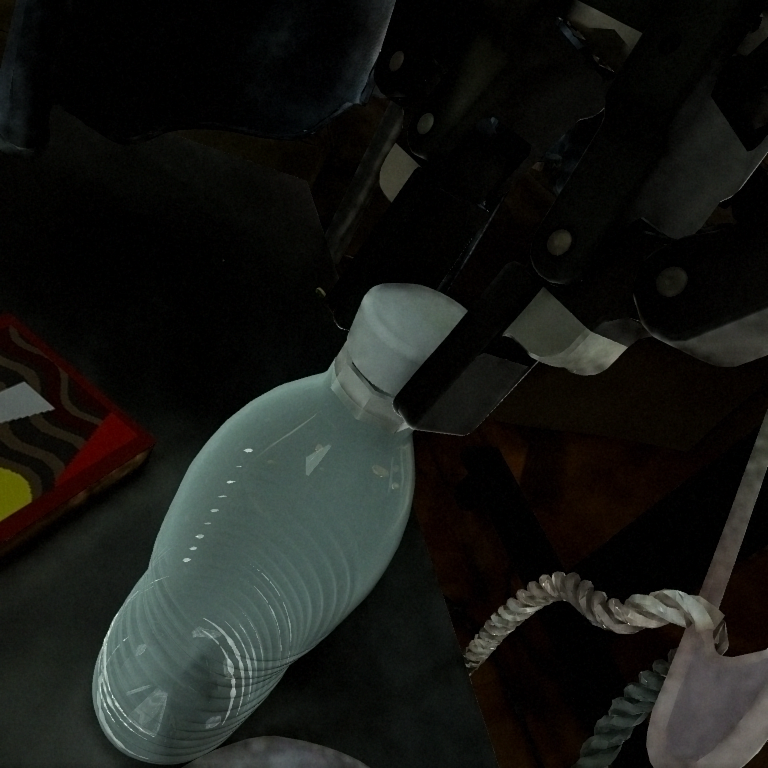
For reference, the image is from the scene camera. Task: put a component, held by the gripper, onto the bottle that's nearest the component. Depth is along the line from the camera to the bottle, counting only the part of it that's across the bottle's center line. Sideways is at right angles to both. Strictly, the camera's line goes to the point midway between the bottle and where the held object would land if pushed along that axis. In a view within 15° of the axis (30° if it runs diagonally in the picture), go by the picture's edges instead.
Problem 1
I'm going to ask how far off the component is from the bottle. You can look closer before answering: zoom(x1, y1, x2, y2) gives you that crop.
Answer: zoom(320, 290, 510, 480)
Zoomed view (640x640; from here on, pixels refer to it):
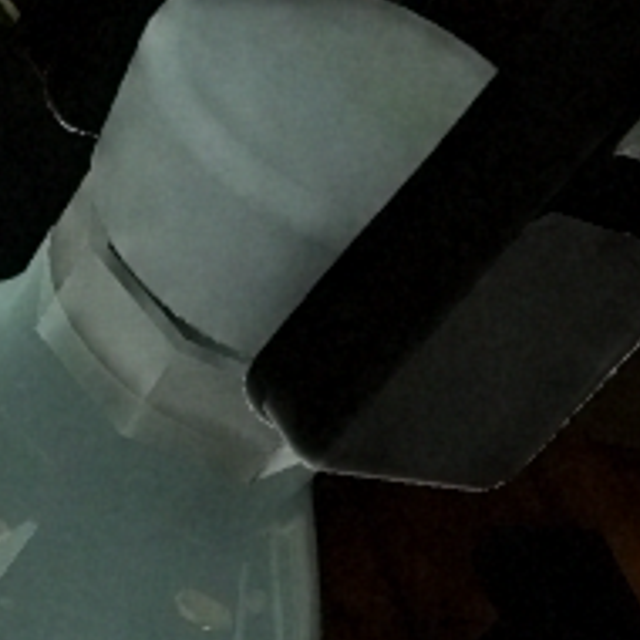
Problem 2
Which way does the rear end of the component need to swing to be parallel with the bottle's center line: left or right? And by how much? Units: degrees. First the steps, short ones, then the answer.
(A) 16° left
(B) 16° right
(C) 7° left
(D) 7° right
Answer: Lower end at [296, 236]
10 mm back along its center line: [355, 121]
If it were straight, that would be at [372, 128]
The difference has a component of 17.9 px left
At about 15.55 px/mm, that's 17.9 / 15.55 = 1.2 mm
Its rear end leans asin(1.2 / 10) = 7° that way, so its lower end points right
So: D
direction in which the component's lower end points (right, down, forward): [-0.35, 0.72, 0.60]
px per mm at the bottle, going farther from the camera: 8.2
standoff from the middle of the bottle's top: 3.4 mm
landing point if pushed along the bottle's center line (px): [272, 271]
